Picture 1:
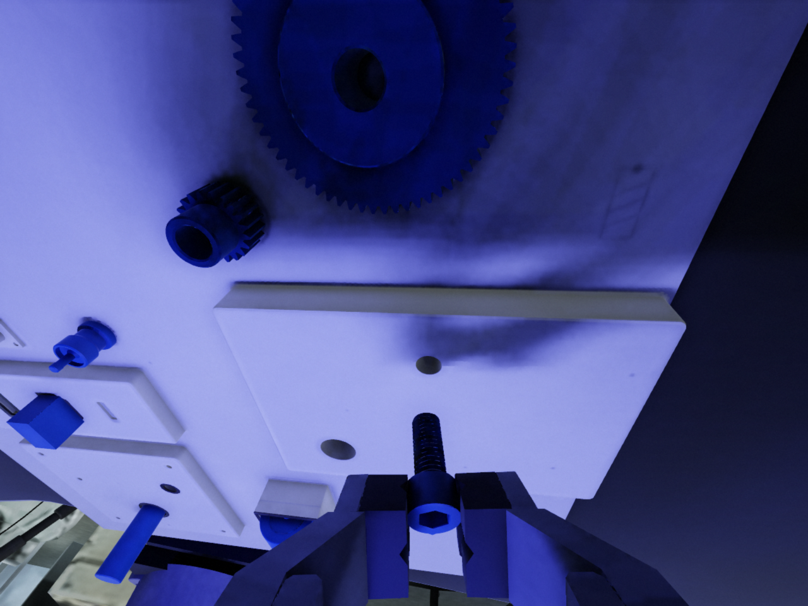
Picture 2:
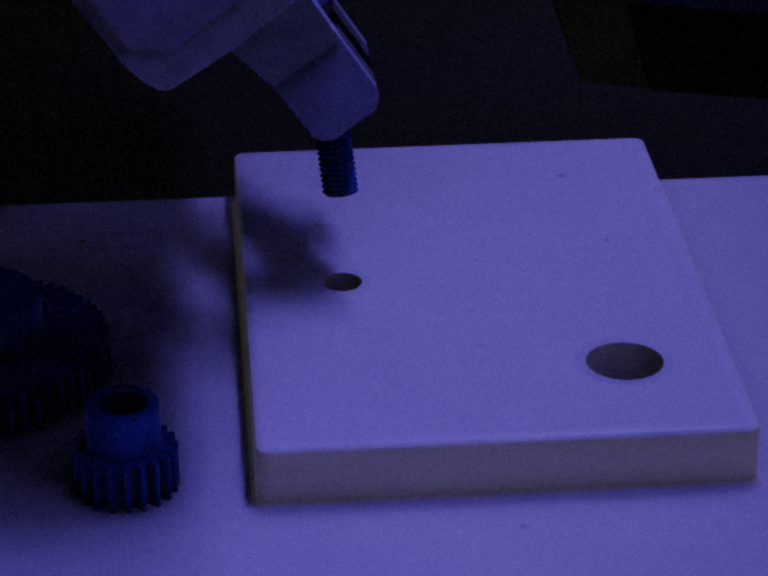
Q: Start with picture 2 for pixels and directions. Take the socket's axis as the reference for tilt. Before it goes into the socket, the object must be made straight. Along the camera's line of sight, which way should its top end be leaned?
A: Toward the camera
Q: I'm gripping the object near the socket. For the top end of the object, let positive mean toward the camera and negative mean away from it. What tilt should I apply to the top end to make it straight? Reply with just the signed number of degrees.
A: 7
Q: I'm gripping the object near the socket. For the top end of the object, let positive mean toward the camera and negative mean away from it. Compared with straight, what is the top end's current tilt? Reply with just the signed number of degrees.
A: -7
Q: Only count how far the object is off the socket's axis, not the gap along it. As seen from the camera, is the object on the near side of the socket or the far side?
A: far
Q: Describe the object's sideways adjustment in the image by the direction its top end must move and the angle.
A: Right, 6°
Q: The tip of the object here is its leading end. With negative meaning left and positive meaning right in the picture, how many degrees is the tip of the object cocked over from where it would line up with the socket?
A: 6°
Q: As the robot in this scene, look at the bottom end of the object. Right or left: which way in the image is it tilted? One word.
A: right
